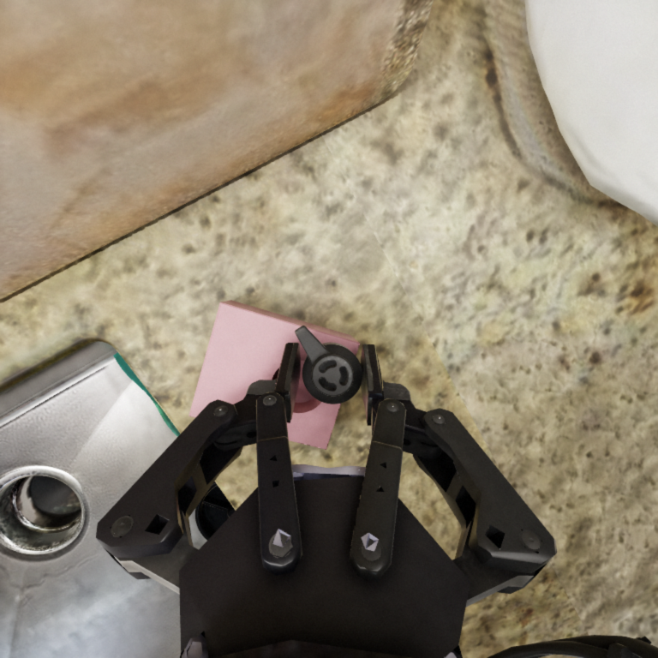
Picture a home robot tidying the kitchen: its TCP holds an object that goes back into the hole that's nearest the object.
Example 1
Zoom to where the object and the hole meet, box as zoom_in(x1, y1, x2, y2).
zoom_in(230, 260, 440, 470)
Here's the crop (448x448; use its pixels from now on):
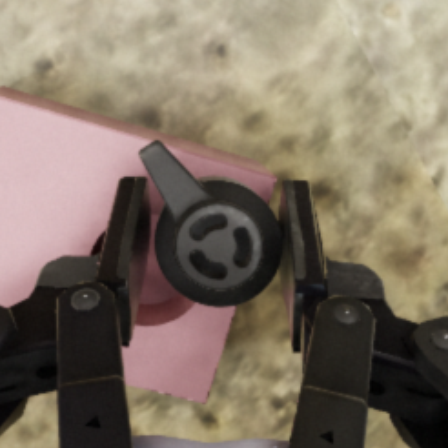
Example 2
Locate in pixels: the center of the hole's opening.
(147, 270)
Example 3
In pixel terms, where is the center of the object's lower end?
(215, 231)
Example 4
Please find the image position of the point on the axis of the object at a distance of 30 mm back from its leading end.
(221, 244)
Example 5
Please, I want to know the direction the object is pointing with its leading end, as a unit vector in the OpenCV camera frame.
[-0.04, 0.02, 1.00]
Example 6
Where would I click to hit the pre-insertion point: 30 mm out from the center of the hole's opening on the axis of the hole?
(150, 306)
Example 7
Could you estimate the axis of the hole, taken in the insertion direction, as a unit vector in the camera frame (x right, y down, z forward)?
[-0.10, -0.12, 0.99]
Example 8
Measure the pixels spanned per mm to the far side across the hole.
3.5
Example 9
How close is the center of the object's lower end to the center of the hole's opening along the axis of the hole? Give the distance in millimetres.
3.3 mm
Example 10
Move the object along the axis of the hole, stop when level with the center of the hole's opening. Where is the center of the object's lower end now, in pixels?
(214, 229)
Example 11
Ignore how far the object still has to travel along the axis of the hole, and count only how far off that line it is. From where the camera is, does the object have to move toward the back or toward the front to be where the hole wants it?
back
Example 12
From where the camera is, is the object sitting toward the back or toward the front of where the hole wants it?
front
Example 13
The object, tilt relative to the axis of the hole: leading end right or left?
right
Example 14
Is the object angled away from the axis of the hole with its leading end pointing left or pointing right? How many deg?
right, 2°
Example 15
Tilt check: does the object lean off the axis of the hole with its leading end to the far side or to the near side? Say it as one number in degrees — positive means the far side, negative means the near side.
+8
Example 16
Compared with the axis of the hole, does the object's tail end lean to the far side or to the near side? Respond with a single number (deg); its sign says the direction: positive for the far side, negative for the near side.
-8
